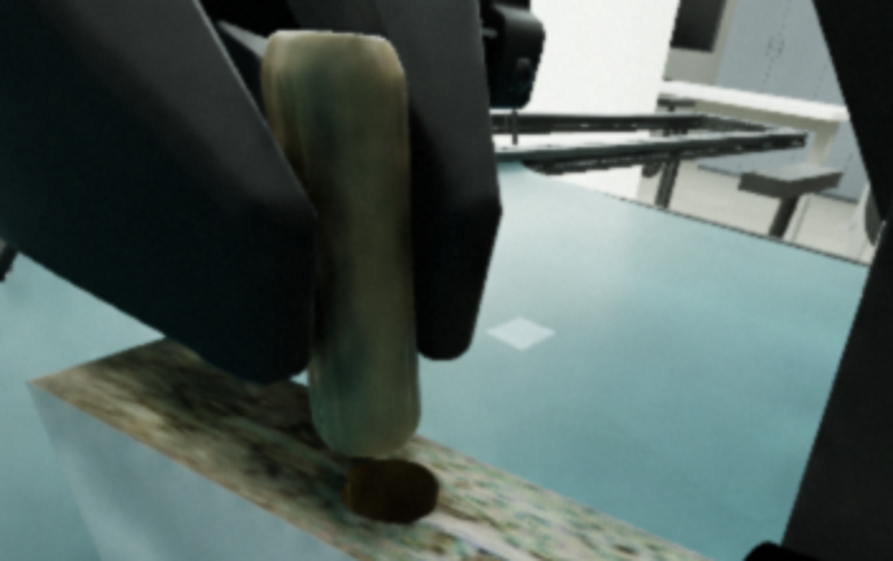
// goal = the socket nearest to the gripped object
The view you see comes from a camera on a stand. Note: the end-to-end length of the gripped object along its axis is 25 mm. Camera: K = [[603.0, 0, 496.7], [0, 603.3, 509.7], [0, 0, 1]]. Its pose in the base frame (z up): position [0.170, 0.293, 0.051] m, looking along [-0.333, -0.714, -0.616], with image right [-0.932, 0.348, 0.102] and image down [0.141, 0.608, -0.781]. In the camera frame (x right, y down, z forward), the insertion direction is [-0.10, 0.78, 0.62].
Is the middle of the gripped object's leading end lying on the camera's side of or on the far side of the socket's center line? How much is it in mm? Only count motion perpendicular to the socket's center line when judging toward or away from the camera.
far side, 2.7 mm
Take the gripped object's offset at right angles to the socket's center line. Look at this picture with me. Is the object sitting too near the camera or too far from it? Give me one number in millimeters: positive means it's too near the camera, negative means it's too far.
-2.7 mm
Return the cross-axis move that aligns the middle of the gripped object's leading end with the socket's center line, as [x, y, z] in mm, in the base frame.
[-1.0, 3.0, 0.0]
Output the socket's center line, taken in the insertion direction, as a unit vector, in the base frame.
[0.00, 0.00, -1.00]
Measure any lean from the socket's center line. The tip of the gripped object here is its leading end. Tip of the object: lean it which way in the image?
Left
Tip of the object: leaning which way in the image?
Right
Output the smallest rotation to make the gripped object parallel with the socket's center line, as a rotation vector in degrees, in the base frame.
[-5, -2, 0]
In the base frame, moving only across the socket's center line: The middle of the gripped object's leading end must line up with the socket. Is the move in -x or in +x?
-x
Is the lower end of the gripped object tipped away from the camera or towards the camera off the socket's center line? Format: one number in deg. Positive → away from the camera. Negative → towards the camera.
-5
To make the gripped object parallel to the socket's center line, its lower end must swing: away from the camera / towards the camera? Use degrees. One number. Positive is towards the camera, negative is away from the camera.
-5
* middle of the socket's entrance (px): [391, 489]
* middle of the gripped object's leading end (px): [370, 440]
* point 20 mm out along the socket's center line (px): [389, 206]
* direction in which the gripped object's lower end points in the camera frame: [-0.03, 0.83, 0.56]
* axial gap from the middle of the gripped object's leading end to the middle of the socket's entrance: 2.7 mm
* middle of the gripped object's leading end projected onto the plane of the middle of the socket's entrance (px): [371, 469]
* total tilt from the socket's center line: 6°
